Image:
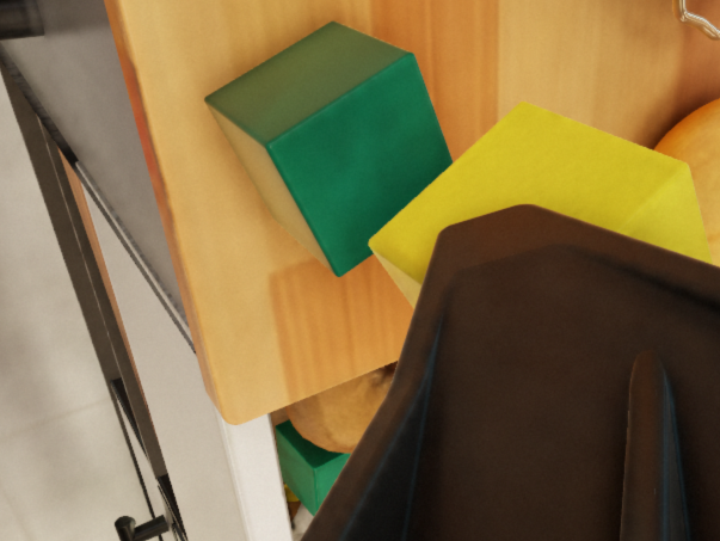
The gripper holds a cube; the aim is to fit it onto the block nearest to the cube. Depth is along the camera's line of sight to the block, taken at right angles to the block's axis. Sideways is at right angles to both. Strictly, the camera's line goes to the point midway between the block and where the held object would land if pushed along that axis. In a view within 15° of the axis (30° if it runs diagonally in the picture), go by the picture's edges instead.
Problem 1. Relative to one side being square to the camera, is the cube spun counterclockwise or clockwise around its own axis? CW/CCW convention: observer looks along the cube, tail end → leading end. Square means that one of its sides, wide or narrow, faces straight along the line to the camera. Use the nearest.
Clockwise
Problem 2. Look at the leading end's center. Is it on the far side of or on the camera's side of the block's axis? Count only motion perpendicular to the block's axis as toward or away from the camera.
Far side
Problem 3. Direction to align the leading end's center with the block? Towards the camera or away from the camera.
Towards
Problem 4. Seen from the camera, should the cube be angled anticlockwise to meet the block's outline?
No
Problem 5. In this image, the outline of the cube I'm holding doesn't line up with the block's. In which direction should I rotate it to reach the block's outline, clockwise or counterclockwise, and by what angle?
Clockwise, 9°.
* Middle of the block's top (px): [375, 171]
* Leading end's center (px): [484, 239]
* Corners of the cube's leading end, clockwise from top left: [363, 241], [521, 97], [580, 238], [452, 363]
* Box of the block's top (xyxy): [265, 50, 466, 281]
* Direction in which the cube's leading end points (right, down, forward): [-0.58, -0.43, 0.69]
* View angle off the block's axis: 35°
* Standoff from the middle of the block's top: 28 mm
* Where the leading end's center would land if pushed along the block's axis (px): [388, 177]
